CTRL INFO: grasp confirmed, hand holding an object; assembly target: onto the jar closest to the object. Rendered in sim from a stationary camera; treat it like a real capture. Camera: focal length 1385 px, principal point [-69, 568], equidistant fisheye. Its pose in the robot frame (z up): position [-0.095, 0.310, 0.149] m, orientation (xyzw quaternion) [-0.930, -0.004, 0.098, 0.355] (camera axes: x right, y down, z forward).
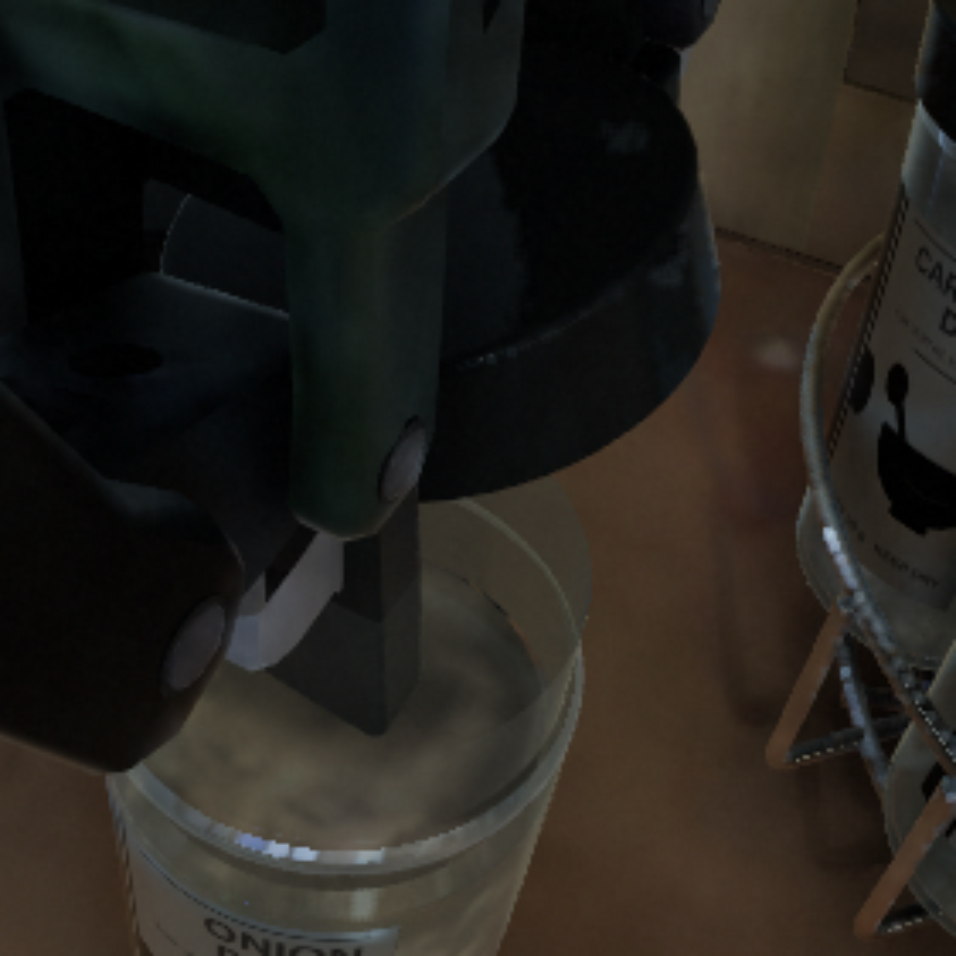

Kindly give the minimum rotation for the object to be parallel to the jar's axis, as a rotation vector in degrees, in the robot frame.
[3, 18, 0]
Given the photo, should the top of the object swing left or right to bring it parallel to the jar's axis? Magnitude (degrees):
right, 18°
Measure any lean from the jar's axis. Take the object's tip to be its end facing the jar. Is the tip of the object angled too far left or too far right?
Too far right
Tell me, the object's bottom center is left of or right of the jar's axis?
right
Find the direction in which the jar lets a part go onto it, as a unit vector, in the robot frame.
[0.00, 0.00, -1.00]
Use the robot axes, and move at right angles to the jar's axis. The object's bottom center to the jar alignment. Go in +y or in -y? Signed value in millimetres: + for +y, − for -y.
-18
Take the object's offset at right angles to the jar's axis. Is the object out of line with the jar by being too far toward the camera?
No
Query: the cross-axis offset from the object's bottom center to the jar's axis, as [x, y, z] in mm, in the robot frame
[-11.8, -18.0, 0.0]
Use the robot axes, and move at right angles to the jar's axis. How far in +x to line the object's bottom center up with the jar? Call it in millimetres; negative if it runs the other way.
-12
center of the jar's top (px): [345, 549]
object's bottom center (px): [458, 307]
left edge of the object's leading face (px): [213, 351]
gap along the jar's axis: 9 mm
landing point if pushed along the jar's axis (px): [451, 387]
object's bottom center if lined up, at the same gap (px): [349, 468]
